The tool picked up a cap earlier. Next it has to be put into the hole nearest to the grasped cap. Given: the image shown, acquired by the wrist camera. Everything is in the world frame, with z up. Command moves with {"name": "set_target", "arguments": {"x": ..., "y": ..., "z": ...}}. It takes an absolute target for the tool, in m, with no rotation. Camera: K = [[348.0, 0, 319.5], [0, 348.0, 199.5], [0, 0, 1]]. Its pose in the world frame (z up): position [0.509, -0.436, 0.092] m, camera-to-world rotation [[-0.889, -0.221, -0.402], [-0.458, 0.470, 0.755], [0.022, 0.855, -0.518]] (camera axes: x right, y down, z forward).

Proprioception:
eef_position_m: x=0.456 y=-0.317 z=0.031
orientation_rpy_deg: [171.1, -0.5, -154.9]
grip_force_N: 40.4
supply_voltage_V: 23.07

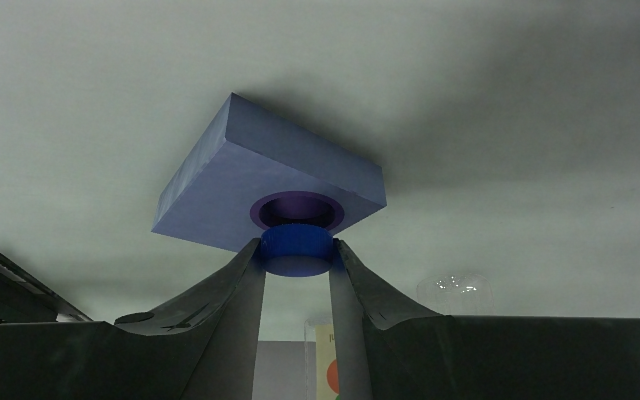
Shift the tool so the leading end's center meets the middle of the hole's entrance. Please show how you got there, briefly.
Now at x=0.456 y=-0.317 z=0.031
Move by x=0.001 y=-0.002 z=-0.010
x: 0.456 + 0.001 = 0.457
y: -0.317 - 0.002 = -0.319
z: 0.031 - 0.010 = 0.021
So: {"name": "set_target", "arguments": {"x": 0.457, "y": -0.319, "z": 0.021}}
